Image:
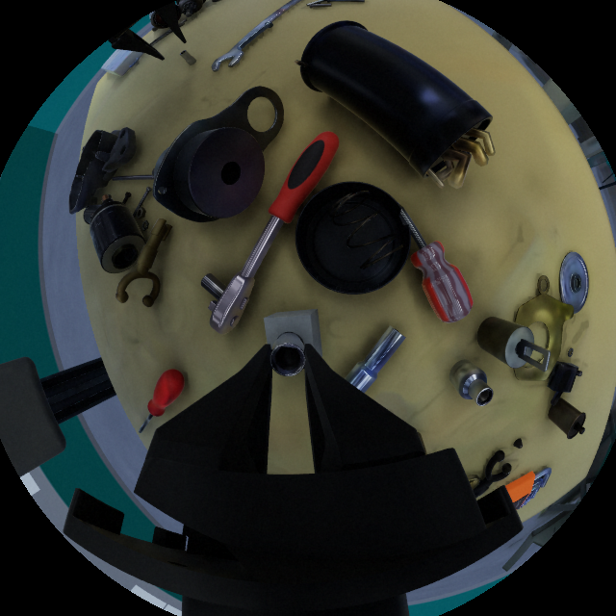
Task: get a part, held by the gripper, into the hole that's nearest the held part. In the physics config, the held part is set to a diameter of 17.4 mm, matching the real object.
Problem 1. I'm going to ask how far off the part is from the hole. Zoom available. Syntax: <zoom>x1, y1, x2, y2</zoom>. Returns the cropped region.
<zoom>230, 280, 330, 380</zoom>
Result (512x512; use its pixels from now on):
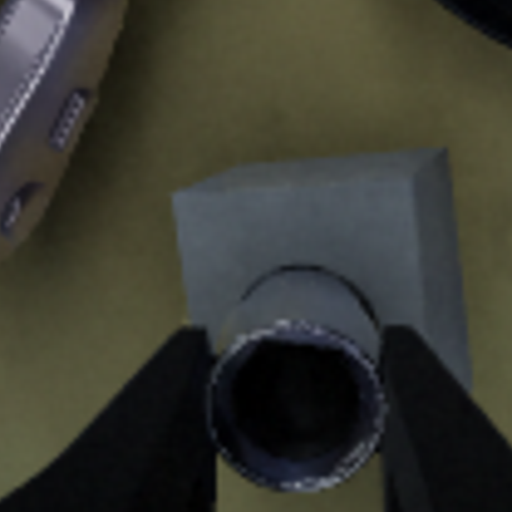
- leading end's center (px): (302, 329)
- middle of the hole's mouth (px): (306, 339)
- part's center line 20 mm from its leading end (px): (296, 392)
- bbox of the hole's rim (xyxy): [232, 263, 382, 413]
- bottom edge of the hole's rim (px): (307, 412)
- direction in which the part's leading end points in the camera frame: [-0.05, -0.15, 0.99]
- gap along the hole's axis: 2.9 mm
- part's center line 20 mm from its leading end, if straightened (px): (244, 386)
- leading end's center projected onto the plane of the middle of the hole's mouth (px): (309, 322)
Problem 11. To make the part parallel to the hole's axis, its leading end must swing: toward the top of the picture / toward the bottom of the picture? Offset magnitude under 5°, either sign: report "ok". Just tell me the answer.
ok
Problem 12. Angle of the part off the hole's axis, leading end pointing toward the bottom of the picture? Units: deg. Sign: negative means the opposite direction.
-1
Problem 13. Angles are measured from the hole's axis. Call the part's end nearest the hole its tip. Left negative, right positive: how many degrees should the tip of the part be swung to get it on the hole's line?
15°
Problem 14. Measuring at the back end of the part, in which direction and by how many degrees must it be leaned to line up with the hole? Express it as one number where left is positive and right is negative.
+15°
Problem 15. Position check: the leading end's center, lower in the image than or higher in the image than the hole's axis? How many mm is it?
higher, 2.1 mm
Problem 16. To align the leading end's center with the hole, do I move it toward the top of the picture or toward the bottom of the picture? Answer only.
down
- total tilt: 15°
